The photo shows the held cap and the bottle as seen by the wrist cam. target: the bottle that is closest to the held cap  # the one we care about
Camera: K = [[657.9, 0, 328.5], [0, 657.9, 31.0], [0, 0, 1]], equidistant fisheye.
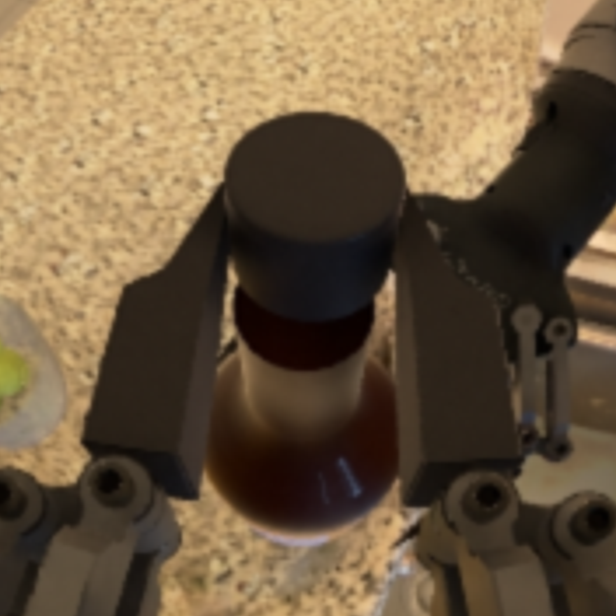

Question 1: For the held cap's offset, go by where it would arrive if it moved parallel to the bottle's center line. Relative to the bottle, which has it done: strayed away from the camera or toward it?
away

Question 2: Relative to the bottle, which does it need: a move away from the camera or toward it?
toward

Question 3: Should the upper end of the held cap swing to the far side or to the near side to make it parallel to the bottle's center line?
near side

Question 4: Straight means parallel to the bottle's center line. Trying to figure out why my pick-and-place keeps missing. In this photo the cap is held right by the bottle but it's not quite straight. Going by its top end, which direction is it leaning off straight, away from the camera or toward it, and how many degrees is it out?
Away from the camera, 9°

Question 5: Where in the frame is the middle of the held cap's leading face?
(311, 253)

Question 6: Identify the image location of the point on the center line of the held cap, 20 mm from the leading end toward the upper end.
(314, 184)

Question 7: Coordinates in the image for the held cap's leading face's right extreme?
(392, 254)

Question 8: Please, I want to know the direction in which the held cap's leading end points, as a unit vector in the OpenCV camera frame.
[-0.04, 0.83, 0.56]

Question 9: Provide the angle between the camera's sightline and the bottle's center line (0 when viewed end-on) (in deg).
23 deg

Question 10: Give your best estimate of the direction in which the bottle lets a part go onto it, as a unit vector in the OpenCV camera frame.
[-0.04, 0.73, 0.68]

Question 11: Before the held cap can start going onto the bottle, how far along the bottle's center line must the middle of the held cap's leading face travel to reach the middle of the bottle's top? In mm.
5.5 mm

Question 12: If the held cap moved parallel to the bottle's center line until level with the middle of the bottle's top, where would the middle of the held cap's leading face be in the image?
(311, 265)
